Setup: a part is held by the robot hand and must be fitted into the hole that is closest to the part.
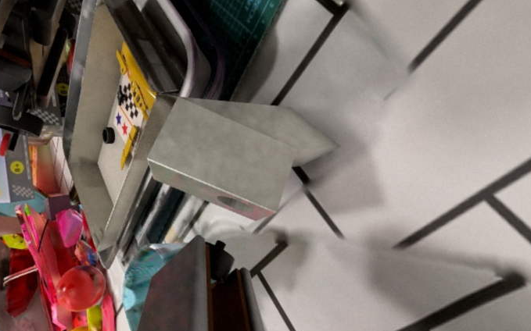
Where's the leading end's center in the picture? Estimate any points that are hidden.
[221, 242]
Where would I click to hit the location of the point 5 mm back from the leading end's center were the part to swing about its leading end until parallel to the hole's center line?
[216, 254]
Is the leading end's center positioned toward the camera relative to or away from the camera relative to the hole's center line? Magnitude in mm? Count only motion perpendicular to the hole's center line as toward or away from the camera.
Toward, 8.0 mm
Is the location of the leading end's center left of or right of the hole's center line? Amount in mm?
Right, 0.3 mm
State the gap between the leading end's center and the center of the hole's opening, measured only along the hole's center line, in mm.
18.5 mm
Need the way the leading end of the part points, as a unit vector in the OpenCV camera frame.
[0.43, -0.77, 0.47]
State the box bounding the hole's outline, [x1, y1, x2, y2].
[217, 196, 253, 212]
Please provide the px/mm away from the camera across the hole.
0.5
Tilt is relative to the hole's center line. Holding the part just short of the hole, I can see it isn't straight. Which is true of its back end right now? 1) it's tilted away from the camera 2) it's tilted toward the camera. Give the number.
2
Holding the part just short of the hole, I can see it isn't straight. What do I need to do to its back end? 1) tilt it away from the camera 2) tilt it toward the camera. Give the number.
1
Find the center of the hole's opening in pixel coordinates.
[235, 204]
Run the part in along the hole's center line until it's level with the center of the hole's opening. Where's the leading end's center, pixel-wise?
[237, 200]
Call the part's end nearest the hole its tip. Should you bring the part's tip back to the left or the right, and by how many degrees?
The left, 7°
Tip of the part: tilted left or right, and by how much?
Right by 7°
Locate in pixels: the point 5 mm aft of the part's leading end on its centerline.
[215, 253]
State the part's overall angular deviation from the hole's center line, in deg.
12°
